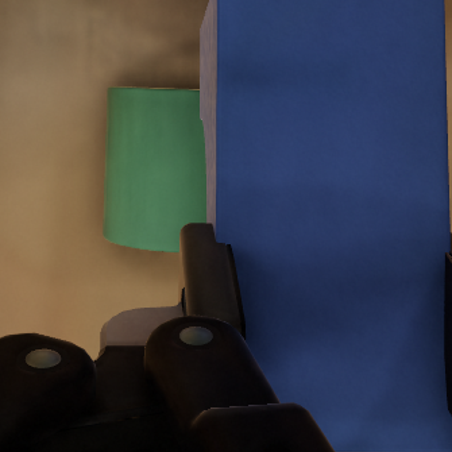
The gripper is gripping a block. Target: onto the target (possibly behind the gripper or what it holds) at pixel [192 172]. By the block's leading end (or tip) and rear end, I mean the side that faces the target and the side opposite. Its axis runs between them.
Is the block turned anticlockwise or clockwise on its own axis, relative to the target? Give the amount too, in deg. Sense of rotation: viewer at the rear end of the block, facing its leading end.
0°
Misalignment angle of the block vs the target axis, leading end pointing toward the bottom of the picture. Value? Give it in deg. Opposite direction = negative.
11
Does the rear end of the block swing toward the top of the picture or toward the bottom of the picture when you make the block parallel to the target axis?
Down
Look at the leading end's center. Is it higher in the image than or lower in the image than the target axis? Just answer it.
Lower
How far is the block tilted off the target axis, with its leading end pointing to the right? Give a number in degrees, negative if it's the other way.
3
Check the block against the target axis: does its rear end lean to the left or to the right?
Left
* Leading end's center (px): (293, 218)
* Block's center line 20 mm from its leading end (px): (313, 212)
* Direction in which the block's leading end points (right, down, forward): [-0.03, 0.11, 0.99]
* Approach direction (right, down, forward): [-0.07, -0.08, 0.99]
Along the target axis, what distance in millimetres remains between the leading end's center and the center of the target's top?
Can't tell exactly from nearly end-on: probably 14 to 37 mm. A look from the side would settle it.
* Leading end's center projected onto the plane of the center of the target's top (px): (268, 202)
